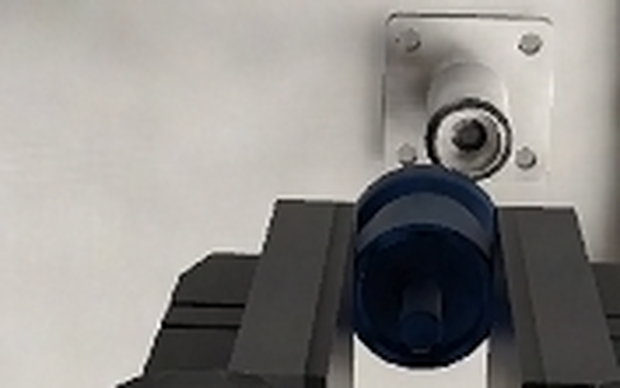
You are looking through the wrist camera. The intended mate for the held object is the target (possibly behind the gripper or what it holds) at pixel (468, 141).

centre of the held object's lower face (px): (424, 236)
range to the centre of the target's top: 17.5 cm
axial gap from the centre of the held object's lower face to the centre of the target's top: 8.1 mm
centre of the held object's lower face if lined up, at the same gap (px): (469, 167)
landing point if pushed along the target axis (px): (426, 208)
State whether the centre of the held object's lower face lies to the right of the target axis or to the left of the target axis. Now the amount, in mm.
left, 4.1 mm
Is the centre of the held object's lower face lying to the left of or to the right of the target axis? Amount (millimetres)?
left, 4.1 mm
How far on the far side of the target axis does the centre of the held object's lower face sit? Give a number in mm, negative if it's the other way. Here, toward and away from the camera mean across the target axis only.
+6.7
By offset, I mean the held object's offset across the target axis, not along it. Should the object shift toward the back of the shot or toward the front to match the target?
Toward the front
